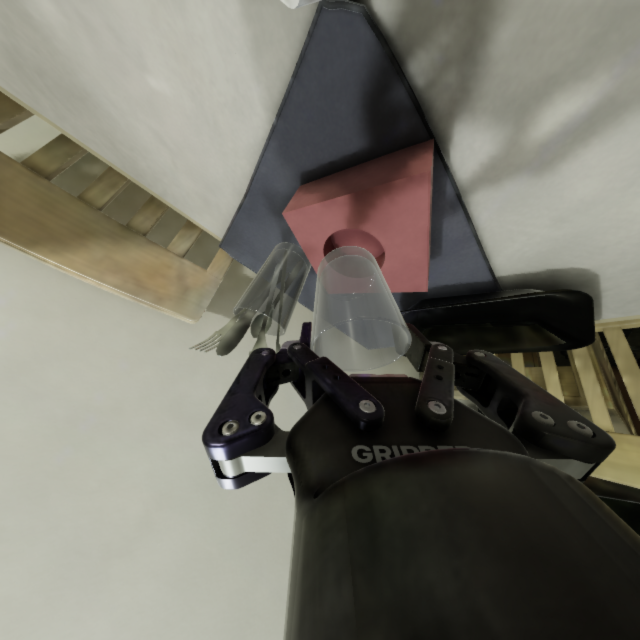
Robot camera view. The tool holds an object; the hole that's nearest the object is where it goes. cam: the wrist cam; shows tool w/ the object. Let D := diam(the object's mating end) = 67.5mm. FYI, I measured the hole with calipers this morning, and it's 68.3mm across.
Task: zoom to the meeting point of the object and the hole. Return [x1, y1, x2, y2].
[250, 210, 440, 400]
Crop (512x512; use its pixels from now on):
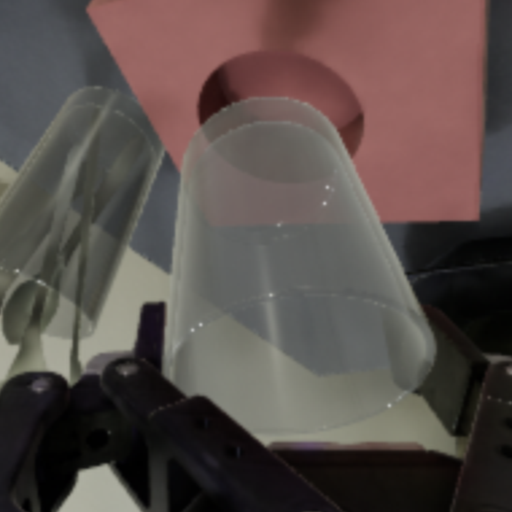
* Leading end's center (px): [261, 168]
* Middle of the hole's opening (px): [277, 125]
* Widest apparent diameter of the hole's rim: 168 px
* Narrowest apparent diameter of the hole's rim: 130 px
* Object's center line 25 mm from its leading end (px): [267, 208]
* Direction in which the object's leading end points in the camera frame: [-0.01, -0.76, 0.64]
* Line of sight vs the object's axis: 37 deg
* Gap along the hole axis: 19 mm
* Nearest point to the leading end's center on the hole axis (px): [266, 159]
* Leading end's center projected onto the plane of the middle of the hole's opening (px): [271, 134]
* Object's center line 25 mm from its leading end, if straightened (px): [245, 216]

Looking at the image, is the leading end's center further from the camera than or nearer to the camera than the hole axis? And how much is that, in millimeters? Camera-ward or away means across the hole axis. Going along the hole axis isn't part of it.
6 mm further

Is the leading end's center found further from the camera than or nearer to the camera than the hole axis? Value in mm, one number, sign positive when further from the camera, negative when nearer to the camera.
+6

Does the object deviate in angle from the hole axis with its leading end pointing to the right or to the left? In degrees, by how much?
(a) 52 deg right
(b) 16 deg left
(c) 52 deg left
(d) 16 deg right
b

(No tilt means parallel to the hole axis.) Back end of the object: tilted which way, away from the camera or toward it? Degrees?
Toward the camera, 15°

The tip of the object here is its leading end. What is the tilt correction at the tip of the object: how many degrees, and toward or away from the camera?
15° toward the camera

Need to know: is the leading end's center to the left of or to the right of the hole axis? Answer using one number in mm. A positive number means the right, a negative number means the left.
-1
